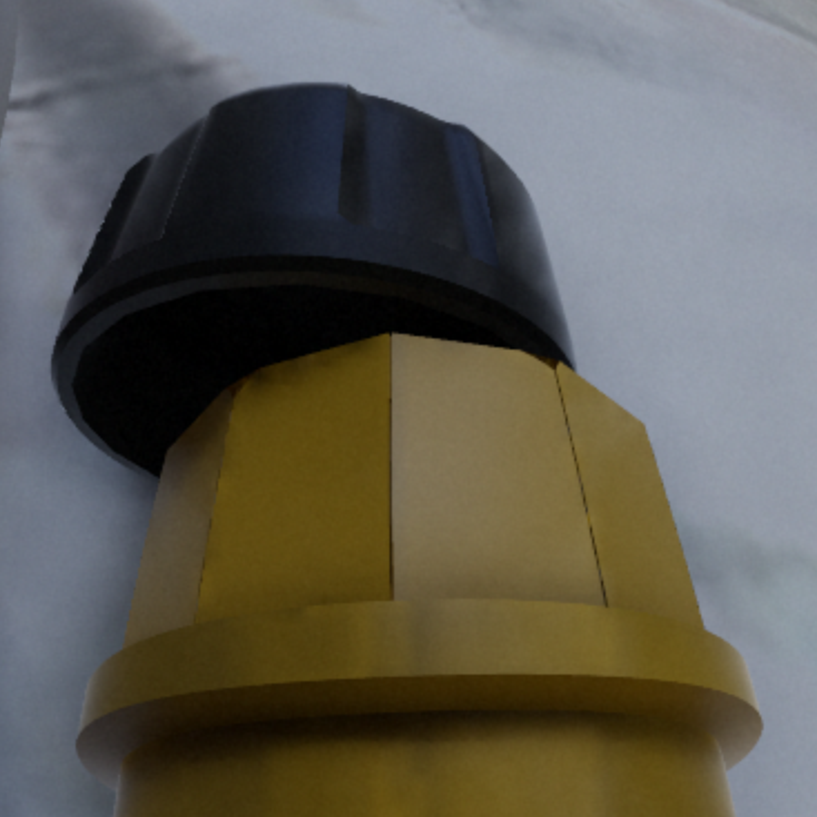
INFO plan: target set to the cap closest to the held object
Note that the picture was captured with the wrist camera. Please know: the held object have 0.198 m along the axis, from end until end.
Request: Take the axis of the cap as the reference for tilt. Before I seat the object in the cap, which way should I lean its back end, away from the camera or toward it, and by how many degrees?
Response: Away from the camera, by 16 degrees.
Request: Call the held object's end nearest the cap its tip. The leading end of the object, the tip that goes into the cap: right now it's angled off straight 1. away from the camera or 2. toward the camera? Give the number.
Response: 1
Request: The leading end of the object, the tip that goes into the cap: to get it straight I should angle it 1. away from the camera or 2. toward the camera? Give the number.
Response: 2
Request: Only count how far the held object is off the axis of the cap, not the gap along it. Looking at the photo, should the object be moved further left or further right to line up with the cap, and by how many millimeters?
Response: Further left, 10 mm
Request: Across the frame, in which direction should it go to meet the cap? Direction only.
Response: left
